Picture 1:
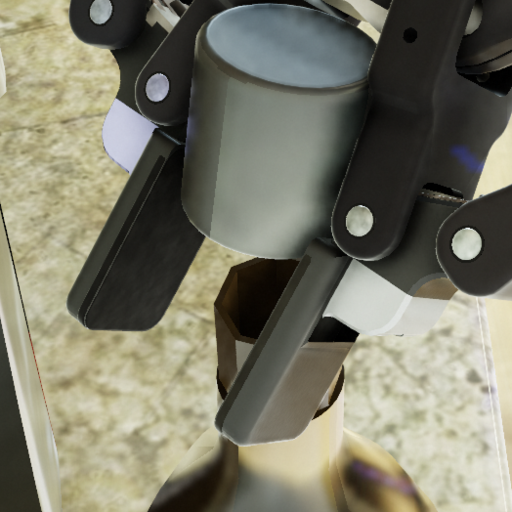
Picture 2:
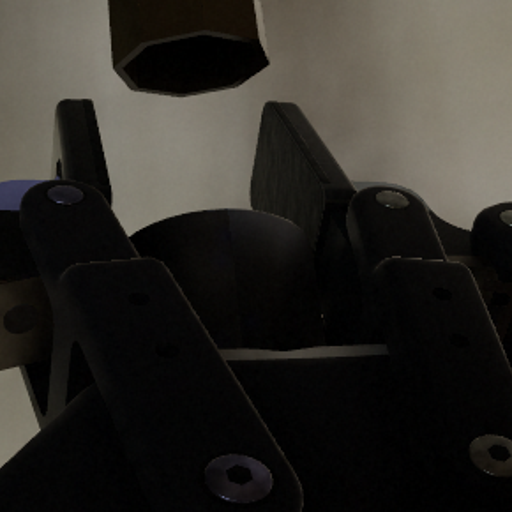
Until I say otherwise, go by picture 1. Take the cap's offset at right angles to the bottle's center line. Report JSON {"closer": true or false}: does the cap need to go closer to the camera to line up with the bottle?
{"closer": false}
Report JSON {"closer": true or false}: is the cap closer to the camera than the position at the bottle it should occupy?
{"closer": true}
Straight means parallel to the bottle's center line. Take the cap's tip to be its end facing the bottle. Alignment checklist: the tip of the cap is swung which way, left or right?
left
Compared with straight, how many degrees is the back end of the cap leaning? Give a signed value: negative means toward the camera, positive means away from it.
+11.7°
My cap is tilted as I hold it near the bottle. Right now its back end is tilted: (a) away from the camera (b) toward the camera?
a
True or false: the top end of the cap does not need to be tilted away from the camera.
True
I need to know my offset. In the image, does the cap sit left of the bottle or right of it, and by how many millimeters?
Left of it, 1.8 mm
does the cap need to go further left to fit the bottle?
no
